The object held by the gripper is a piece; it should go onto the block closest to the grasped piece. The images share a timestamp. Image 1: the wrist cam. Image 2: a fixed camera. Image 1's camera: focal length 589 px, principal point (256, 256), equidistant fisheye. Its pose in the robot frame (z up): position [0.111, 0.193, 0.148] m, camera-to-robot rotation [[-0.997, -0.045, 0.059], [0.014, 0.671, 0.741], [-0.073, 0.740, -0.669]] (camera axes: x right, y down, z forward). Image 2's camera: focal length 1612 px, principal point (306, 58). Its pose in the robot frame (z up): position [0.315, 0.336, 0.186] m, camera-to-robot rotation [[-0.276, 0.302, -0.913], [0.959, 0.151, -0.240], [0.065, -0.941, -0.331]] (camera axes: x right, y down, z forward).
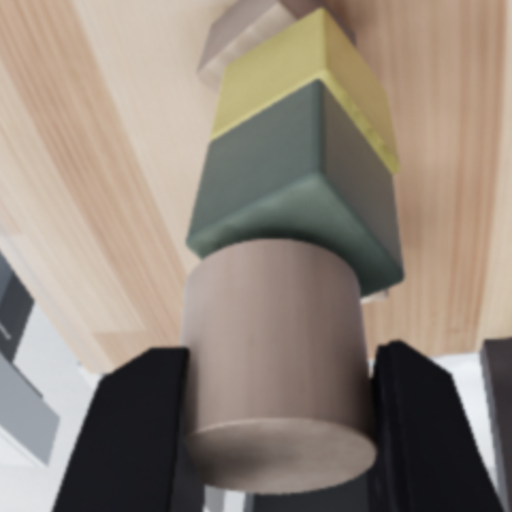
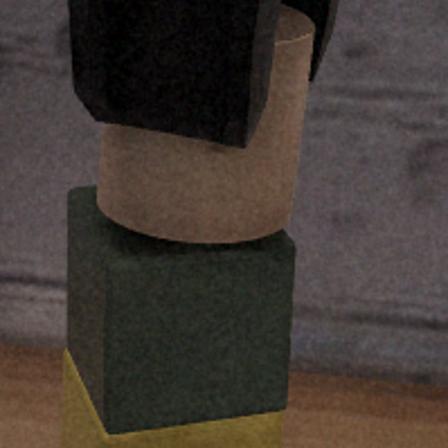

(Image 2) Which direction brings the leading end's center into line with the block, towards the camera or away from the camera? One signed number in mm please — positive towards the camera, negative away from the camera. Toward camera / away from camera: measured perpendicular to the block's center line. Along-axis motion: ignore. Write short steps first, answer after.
Image 2: leading end at (194, 204), block at (179, 212)
Image 1: leading end at (271, 297), block at (297, 266)
Let g be the gap along the axis, d the offset away from image 2's camera, and s the offset to the right in image 2
s ≈ 2.2 mm
In image 2 it looks 1.2 mm out along the axis: 0.91 g + 0.42 d = 1.2
In image 1 it looks -4.1 mm across the axis (right is positive): 0.95 d + 0.31 s = -4.1
Solving: g = 3.6 mm, d = -5.0 mm
=> -5.0
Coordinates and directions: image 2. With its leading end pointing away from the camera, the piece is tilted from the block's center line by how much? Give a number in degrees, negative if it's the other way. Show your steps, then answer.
Leading end at (194, 204)
10 mm back along its center line: (200, 139)
If it were straight, that would be at (197, 140)
The difference has a component of 1.6 px away from the camera
At about 2.69 px/mm, that's 1.6 / 2.69 = 0.6 mm
Its back end leans asin(0.6 / 10) = 3° that way, so its leading end points towards the camera
=> -3
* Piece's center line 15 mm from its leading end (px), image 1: (273, 378)
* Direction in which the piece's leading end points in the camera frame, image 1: [0.00, -0.76, 0.65]
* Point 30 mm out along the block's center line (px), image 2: (187, 19)
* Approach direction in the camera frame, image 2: [-0.07, 0.94, 0.33]
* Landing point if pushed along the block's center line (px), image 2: (193, 227)
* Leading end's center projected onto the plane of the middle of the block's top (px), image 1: (272, 280)
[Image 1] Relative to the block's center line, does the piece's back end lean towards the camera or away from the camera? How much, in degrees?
1° away
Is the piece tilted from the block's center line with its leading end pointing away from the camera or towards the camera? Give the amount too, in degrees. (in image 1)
1° towards
